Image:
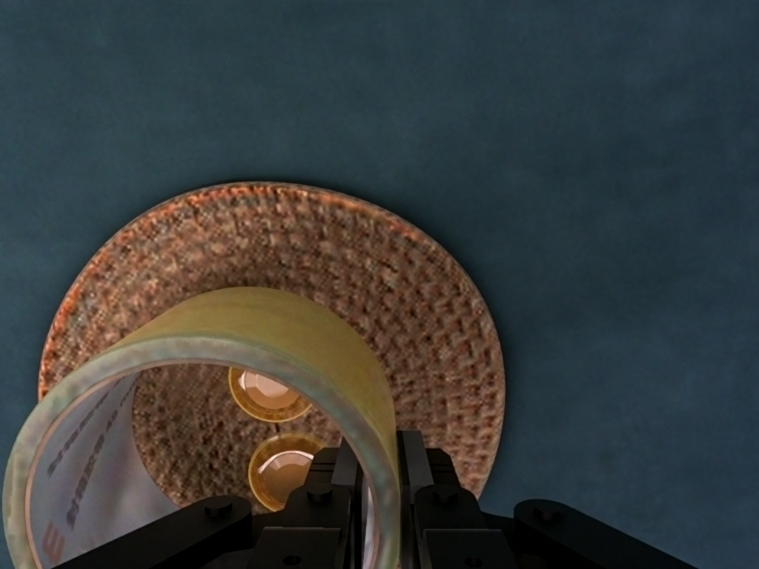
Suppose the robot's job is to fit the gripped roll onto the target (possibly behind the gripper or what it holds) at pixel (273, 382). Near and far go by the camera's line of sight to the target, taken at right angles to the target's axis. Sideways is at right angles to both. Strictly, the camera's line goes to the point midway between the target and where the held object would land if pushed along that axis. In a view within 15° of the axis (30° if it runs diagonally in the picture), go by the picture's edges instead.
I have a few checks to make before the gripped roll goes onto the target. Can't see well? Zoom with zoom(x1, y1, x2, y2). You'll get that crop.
zoom(60, 139, 490, 569)
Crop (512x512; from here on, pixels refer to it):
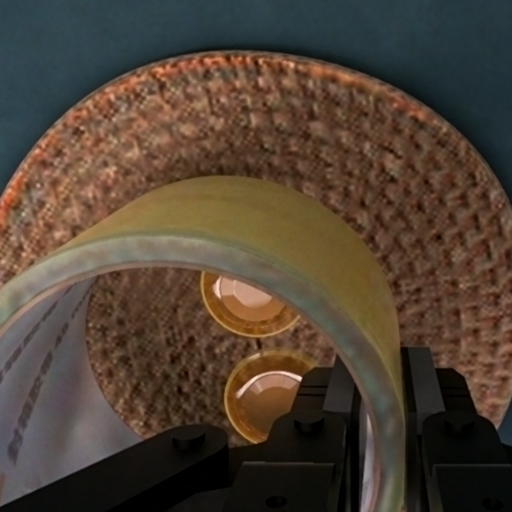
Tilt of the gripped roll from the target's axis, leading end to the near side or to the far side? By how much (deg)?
1.2 deg to the near side
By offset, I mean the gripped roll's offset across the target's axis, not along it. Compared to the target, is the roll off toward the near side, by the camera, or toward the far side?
Toward the far side, 14 mm.
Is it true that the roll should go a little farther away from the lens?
No
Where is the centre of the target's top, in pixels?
(254, 289)
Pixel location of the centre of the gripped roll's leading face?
(231, 339)
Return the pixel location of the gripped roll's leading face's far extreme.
(167, 475)
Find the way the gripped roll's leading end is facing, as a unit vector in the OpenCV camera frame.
[0.00, -0.19, 0.98]
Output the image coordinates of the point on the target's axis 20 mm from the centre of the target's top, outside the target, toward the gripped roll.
(240, 318)
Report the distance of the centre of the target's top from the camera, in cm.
18.4 cm
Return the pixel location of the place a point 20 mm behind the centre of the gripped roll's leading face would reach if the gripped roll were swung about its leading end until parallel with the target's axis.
(214, 375)
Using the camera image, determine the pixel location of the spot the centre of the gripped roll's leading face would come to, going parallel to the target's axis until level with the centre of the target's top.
(234, 332)
